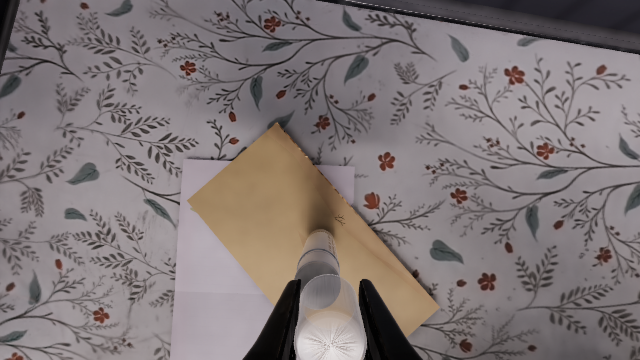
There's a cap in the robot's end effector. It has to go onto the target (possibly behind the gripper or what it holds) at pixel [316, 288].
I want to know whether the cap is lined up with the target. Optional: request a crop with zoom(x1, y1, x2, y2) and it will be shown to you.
zoom(270, 230, 400, 360)
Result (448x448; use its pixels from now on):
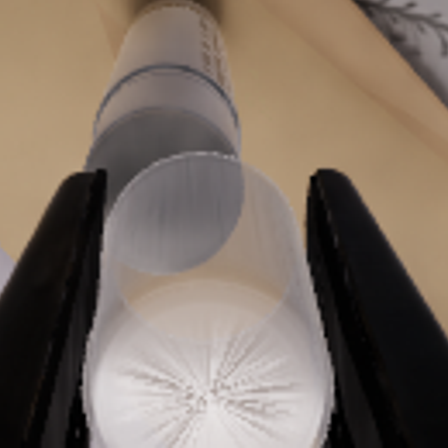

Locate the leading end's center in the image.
[202, 248]

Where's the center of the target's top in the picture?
[161, 200]

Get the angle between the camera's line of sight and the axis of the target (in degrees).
23

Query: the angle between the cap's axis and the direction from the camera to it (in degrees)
31

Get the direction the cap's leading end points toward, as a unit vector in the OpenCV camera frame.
[0.02, -0.04, 1.00]

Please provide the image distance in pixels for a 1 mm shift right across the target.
7.2

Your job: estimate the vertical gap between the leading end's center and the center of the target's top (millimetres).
5.2

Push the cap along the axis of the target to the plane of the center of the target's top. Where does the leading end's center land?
[201, 229]

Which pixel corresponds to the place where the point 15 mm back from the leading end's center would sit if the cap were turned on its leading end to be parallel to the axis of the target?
[204, 315]

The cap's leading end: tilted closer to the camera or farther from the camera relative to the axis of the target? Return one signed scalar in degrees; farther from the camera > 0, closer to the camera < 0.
-5

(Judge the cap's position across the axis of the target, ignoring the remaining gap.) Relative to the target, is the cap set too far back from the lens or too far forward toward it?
Too far back from the lens, 3.8 mm.

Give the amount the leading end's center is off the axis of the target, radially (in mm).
6.8
